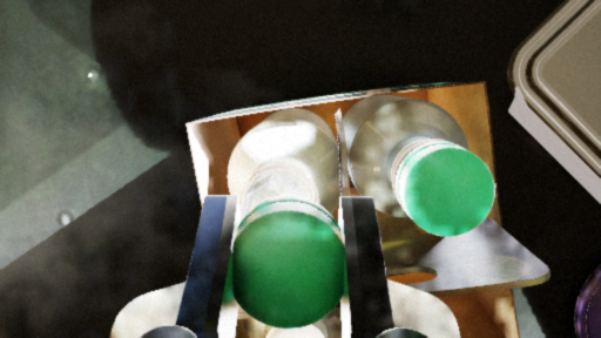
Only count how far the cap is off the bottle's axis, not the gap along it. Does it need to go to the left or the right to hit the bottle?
left
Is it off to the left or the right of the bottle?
right
